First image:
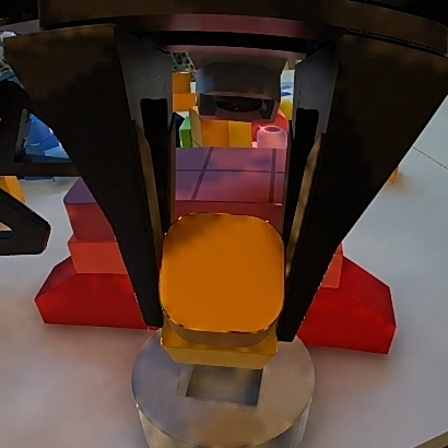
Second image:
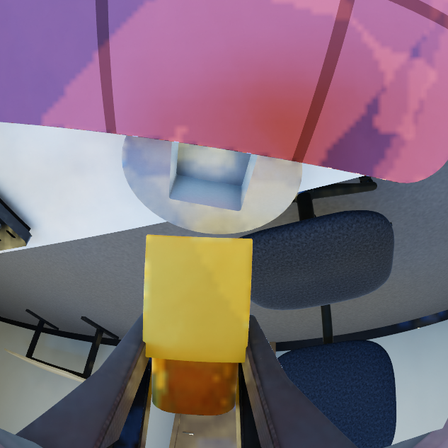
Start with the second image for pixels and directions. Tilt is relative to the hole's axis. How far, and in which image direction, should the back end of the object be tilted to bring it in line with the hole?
8° to the left
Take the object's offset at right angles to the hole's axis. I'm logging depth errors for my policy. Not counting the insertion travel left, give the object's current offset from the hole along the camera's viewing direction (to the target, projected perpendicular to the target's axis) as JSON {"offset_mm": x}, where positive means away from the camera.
{"offset_mm": 2}
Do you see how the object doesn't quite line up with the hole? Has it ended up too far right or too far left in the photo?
It's ended up too far right.
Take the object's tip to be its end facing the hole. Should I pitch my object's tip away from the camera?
Yes.
